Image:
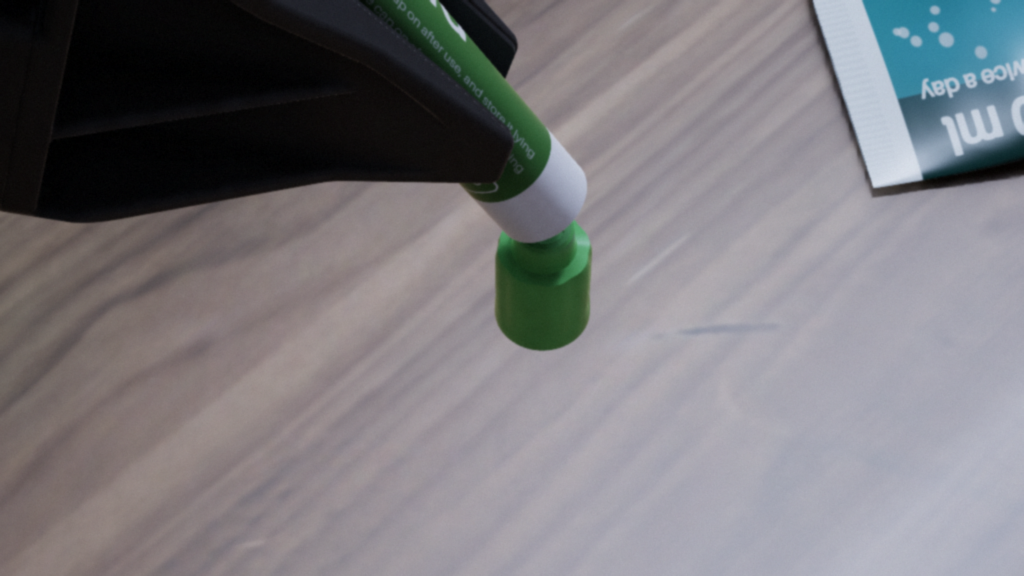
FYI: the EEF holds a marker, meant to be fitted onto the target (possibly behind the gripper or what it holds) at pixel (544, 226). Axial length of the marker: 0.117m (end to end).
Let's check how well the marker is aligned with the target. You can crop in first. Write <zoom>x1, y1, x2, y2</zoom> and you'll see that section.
<zoom>420, 120, 580, 280</zoom>
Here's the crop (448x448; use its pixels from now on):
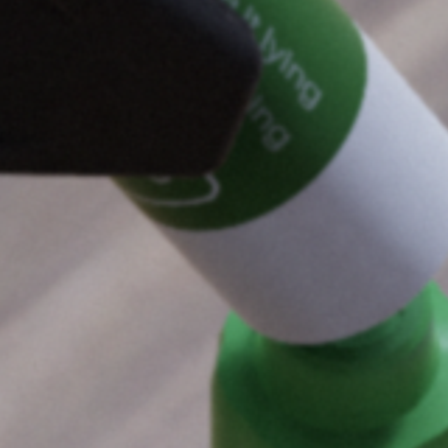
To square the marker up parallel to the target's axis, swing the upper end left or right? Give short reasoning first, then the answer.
Bottom at (347, 229)
10 mm back along its center line: (271, 143)
If it were straight, that would be at (349, 135)
The difference has a component of 78.3 px left
At about 16.49 px/mm, that's 78.3 / 16.49 = 4.7 mm
Its upper end leans asin(4.7 / 10) = 28° that way, so its bottom points right
Answer: right
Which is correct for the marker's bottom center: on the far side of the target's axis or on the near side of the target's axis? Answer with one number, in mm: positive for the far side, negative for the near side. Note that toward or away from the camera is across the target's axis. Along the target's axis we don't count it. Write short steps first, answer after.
Bottom at (347, 229), target at (348, 299)
Gap along the axis ≈ 7.7 mm
Pushed straight on, it lands at (345, 299)
Its miss has a component of 0.5 px to the near side
Scale that way ≈ 13.27 px/mm
Offset = 0.5 / 13.27 = 0.0 mm
Answer: 0.0
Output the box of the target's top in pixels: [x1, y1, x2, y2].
[263, 229, 432, 369]
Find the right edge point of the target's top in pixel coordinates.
(434, 301)
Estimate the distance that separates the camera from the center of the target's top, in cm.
53.5 cm
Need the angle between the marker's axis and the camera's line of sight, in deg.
44 deg
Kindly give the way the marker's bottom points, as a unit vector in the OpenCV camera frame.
[0.47, 0.50, 0.73]
